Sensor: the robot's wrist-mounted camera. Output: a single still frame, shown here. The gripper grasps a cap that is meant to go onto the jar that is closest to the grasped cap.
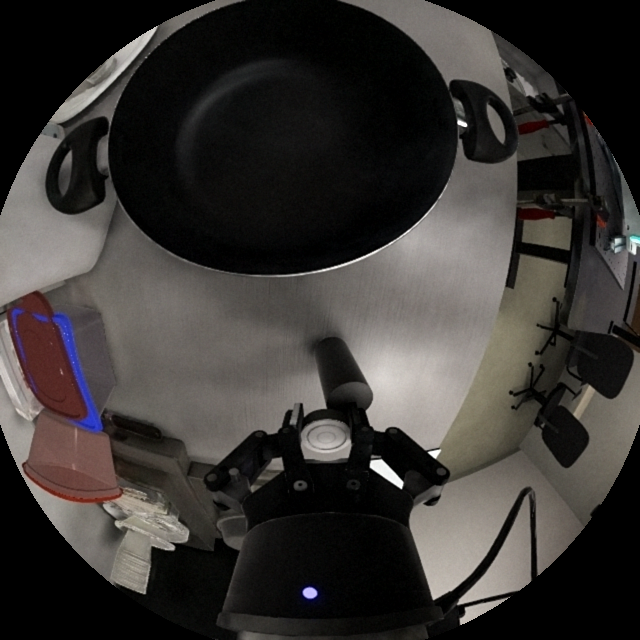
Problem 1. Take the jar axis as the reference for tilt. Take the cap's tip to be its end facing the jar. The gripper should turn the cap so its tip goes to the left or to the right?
So the tip goes to the left.
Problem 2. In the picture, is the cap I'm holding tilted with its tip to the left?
No
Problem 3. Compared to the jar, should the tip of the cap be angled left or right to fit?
Left.
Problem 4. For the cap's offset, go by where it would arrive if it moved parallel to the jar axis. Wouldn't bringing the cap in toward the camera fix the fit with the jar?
Yes
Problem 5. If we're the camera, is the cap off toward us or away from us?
away from us
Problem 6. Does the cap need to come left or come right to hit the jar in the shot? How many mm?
Right, 24.9 mm
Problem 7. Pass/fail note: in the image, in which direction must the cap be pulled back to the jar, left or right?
Right
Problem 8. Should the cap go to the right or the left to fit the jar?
It should go to the right.
